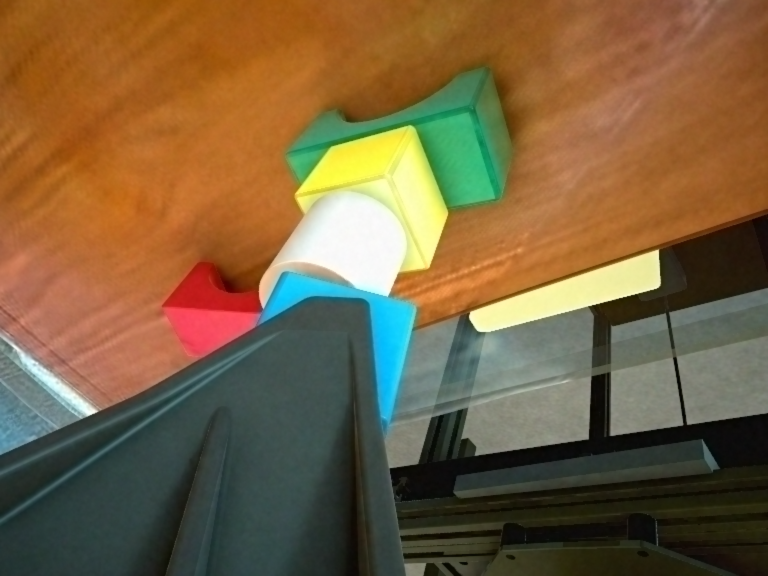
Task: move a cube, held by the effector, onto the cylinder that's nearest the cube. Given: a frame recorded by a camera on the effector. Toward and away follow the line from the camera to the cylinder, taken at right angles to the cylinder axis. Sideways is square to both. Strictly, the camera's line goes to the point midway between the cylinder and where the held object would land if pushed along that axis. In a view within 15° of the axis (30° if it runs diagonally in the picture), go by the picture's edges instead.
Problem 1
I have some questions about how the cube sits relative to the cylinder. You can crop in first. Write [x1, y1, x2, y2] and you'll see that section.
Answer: [220, 240, 520, 540]
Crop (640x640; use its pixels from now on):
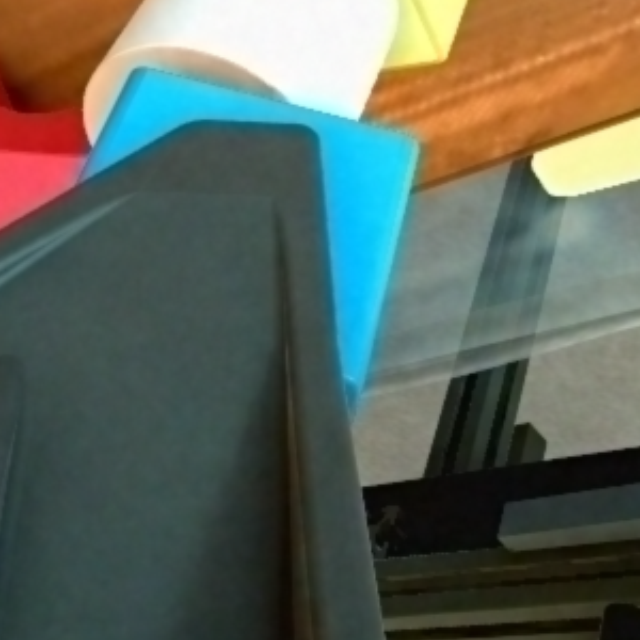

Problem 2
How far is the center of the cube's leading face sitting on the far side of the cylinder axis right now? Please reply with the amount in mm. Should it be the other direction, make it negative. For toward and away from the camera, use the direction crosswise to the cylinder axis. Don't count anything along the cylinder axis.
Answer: -4

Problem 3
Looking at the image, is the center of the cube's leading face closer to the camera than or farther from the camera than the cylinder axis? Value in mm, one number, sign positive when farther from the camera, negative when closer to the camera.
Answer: -4

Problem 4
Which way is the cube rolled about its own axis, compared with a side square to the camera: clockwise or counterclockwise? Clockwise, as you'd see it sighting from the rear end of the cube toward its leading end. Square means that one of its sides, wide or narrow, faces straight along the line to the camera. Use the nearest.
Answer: Counterclockwise

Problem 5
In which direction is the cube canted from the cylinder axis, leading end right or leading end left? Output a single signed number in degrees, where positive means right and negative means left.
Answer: -5

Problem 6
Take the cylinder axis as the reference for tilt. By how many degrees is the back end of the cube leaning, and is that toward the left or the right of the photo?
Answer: 5°, toward the right.
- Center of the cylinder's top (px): [202, 150]
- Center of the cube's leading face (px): [261, 196]
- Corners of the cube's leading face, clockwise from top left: [131, 60], [423, 134], [374, 315], [124, 250]
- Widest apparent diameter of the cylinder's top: 264 px
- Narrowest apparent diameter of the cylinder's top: 173 px
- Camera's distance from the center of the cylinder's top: 13.8 cm
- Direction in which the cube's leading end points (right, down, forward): [0.20, -0.66, 0.72]
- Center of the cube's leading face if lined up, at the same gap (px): [183, 184]
